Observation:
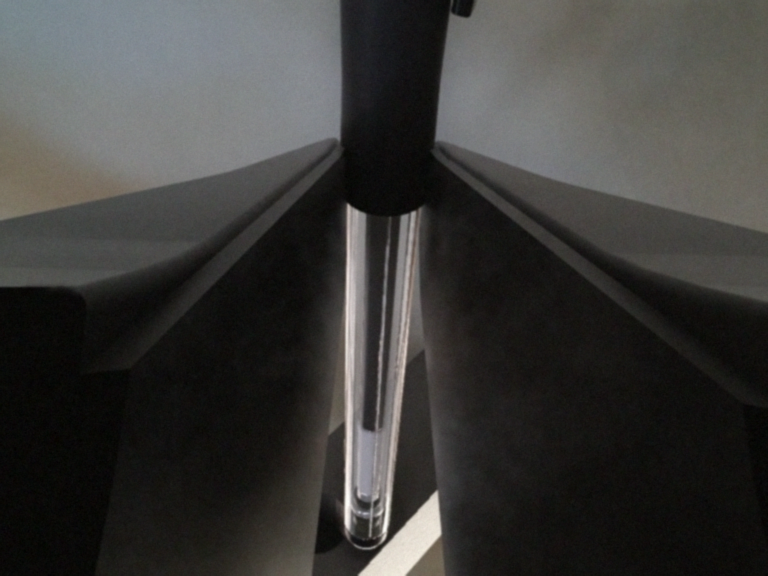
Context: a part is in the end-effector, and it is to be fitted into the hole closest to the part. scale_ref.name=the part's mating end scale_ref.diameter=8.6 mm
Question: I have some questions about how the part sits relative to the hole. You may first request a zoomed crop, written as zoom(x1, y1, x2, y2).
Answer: zoom(210, 336, 450, 576)
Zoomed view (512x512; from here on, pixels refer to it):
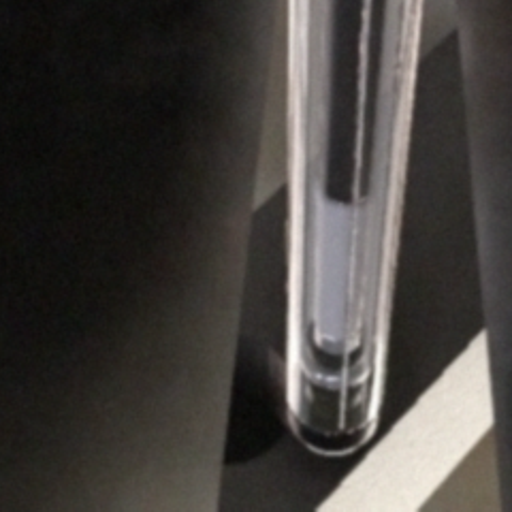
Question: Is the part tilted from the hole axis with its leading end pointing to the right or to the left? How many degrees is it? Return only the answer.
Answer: 1° right
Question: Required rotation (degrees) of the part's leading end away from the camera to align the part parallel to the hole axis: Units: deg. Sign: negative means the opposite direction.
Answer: 5
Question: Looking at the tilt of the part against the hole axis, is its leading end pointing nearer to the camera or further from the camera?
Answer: Nearer
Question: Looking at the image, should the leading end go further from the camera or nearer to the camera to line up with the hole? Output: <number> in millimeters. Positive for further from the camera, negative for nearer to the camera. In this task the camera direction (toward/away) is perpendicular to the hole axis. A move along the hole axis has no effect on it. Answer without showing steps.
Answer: 2
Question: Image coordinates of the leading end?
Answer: (333, 417)
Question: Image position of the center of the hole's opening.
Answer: (226, 397)
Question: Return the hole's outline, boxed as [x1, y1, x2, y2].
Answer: [159, 334, 293, 464]
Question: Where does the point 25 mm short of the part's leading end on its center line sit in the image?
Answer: (341, 265)
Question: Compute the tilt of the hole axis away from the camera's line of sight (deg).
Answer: 23
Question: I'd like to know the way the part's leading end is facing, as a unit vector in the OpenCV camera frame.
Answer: [-0.04, 0.72, 0.69]
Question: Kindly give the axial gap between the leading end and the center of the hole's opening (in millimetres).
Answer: 2
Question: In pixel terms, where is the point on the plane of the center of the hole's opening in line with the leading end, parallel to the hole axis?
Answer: (332, 425)
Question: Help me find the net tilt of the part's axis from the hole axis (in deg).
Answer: 5
